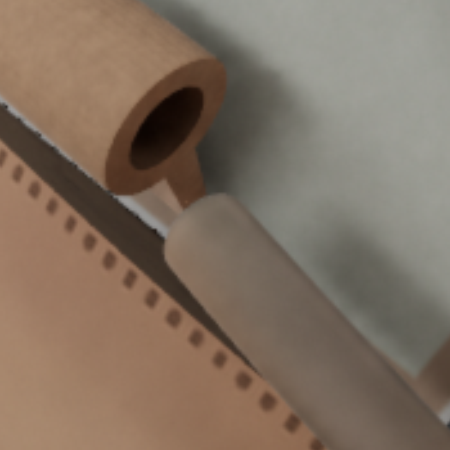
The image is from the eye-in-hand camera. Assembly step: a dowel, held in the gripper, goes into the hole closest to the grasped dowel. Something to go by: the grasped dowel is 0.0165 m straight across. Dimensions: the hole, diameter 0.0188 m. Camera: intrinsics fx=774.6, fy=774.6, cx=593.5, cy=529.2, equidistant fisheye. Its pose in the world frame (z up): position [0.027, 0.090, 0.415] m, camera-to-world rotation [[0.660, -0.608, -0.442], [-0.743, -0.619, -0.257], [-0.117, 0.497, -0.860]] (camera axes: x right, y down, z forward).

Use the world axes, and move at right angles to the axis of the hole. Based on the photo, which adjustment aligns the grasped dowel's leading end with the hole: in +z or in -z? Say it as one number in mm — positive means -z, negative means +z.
8
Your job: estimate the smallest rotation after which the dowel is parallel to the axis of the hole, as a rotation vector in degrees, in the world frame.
[11, 0, 2]
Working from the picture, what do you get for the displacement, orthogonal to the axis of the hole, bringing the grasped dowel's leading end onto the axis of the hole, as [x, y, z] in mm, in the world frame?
[6.4, 0.0, -8.3]
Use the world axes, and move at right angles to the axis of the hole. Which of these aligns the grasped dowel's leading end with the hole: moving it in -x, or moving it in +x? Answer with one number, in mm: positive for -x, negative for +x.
-6
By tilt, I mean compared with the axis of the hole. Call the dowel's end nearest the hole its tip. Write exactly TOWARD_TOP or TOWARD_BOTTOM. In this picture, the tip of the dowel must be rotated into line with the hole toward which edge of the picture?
TOWARD_BOTTOM
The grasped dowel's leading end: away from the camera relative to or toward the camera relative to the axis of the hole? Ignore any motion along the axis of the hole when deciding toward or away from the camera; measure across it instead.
toward
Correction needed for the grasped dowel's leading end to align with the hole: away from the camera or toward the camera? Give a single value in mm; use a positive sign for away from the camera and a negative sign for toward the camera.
5
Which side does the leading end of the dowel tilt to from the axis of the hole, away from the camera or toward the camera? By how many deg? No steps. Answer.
away, 9 degrees
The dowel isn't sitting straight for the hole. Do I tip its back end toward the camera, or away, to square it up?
Away
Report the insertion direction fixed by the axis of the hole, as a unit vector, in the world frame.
[0.00, 1.00, 0.00]
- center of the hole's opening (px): (167, 128)
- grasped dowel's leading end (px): (192, 218)
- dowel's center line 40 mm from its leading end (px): (331, 376)
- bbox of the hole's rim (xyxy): [129, 86, 204, 169]
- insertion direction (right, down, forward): [-0.74, -0.62, -0.26]
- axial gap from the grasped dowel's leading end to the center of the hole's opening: 19 mm
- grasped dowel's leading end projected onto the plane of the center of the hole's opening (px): (125, 161)
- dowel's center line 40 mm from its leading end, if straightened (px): (358, 358)
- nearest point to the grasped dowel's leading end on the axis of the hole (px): (233, 183)
